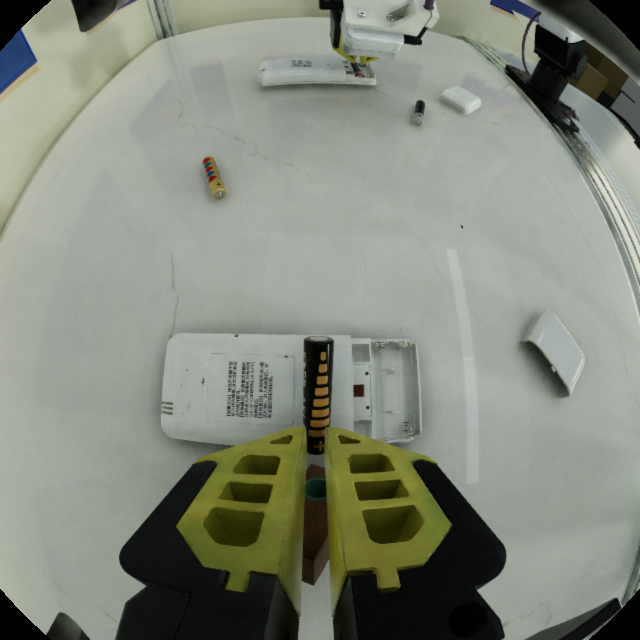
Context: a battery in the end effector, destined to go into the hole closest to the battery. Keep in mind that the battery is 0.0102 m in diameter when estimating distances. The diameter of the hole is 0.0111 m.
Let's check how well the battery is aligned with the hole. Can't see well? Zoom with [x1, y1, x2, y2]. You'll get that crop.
[230, 320, 430, 520]
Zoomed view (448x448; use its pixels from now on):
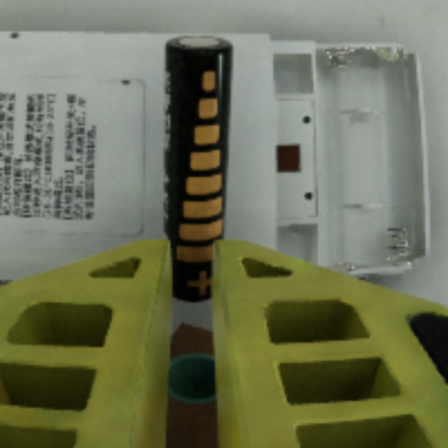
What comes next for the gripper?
Tilt the battery's tail end 4° nearer to the camera, pivoting on its leading end. Move the battery 0.8 mm to the right and 2.9 mm nearer to the camera. Then push it straight in.
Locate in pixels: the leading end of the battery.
(192, 291)
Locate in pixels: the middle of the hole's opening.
(196, 377)
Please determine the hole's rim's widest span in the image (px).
60 px
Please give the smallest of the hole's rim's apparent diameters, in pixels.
42 px
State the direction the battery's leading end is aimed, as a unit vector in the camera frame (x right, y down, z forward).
[-0.03, 0.98, 0.17]
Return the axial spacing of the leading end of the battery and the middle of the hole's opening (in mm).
19.3 mm
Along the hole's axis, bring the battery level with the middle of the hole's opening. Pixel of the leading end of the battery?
(191, 366)
